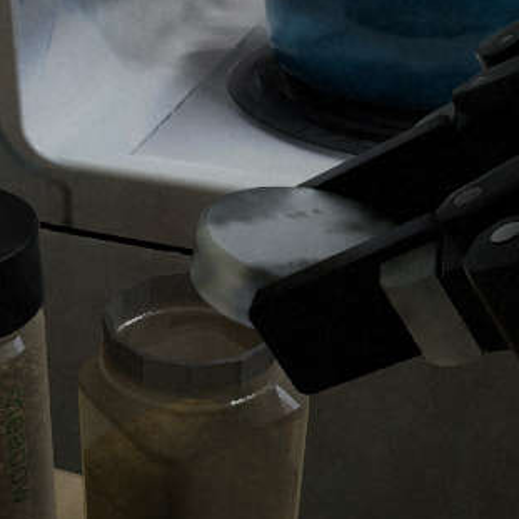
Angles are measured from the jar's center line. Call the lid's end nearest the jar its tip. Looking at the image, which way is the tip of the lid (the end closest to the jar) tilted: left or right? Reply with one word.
left
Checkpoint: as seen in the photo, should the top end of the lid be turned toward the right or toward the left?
left
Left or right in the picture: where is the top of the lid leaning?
Right
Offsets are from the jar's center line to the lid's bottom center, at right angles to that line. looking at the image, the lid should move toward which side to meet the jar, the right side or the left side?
the left side
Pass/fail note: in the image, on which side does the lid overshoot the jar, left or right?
Right
